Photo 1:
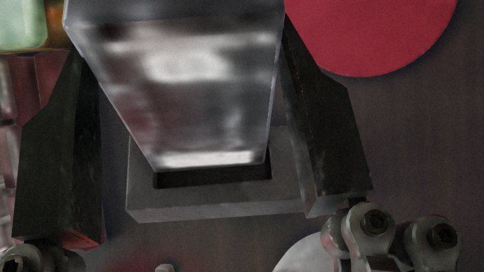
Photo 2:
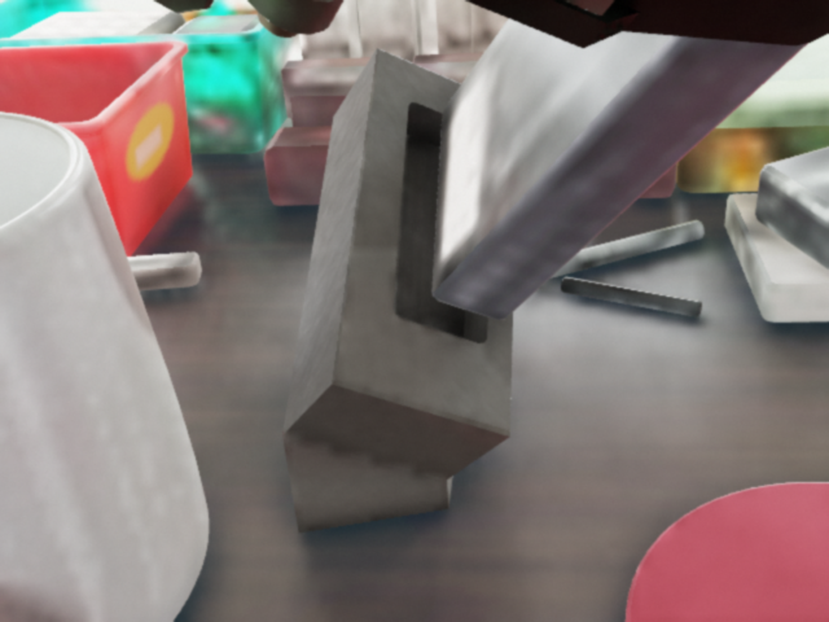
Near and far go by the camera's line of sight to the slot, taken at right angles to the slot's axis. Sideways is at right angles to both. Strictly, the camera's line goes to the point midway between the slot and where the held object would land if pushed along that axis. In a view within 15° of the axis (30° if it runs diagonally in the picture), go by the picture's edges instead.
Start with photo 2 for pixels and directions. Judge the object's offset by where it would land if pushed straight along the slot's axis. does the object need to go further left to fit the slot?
yes
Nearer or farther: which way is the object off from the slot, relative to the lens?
Farther
